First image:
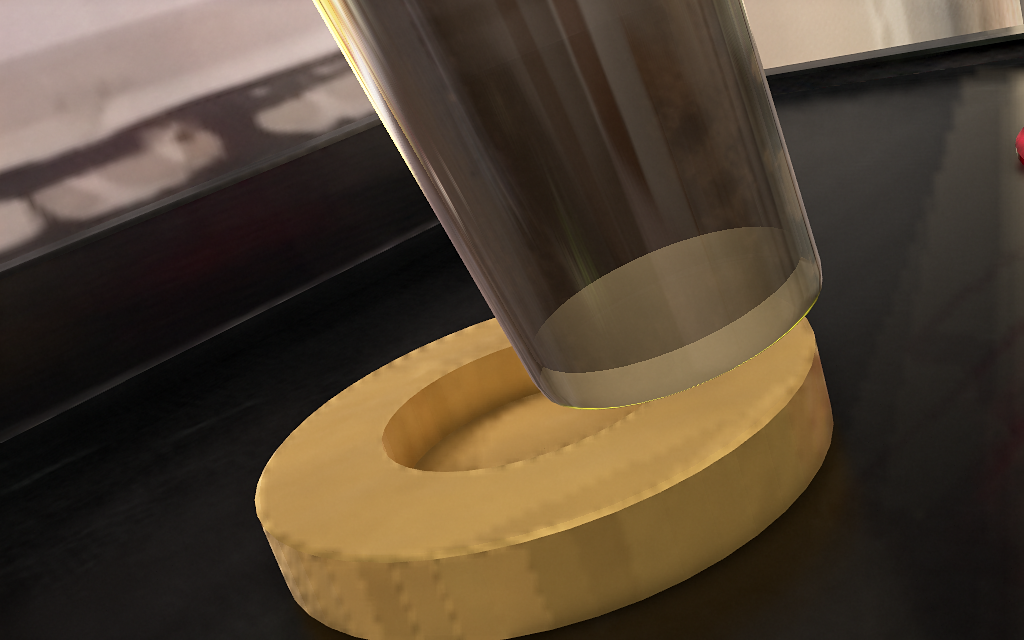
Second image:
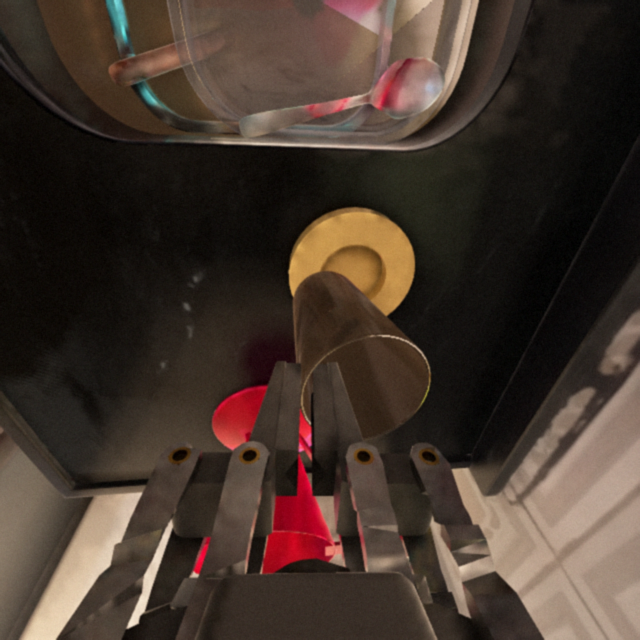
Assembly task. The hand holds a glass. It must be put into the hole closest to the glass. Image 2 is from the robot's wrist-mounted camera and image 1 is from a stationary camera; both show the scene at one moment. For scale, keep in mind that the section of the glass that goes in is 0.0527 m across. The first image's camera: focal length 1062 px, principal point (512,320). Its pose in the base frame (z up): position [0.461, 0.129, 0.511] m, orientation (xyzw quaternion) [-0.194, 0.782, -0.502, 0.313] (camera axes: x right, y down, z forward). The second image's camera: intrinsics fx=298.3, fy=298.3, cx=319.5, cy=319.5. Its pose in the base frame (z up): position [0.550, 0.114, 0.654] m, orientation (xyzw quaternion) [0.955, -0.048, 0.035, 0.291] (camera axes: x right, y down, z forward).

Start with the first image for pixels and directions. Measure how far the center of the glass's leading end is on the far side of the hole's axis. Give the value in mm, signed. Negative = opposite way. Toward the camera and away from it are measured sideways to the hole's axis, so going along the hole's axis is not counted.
-4.5

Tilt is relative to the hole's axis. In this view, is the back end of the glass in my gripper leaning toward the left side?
Yes

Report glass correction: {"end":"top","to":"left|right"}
{"end":"top","to":"right"}

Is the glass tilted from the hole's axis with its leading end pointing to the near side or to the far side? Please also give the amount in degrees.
1° to the far side

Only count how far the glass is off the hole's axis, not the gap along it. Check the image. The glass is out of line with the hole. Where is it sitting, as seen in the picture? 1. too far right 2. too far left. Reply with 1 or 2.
1

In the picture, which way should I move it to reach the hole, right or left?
left

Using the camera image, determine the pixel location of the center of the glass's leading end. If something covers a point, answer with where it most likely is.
(677,330)

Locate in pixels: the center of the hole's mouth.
(526,392)

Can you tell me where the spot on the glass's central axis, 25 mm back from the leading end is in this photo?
(620,199)

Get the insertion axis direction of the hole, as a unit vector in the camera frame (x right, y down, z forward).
[0.30, 0.91, 0.30]

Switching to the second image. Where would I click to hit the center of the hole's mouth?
(352,277)

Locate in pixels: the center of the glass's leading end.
(324,300)

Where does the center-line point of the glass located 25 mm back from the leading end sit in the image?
(330,314)

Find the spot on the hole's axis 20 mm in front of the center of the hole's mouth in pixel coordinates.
(357,289)

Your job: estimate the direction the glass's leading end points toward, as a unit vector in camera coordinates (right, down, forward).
[-0.17, -0.45, 0.88]

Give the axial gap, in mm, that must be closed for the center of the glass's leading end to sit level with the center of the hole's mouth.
4.8 mm

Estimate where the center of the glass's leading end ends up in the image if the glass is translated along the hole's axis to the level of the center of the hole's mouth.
(323,297)

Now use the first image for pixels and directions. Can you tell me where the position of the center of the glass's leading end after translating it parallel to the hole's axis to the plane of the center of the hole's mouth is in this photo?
(684,355)

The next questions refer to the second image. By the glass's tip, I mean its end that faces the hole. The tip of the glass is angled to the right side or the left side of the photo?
It is angled to the left side.

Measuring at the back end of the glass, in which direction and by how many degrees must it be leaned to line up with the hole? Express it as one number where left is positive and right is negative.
+6°
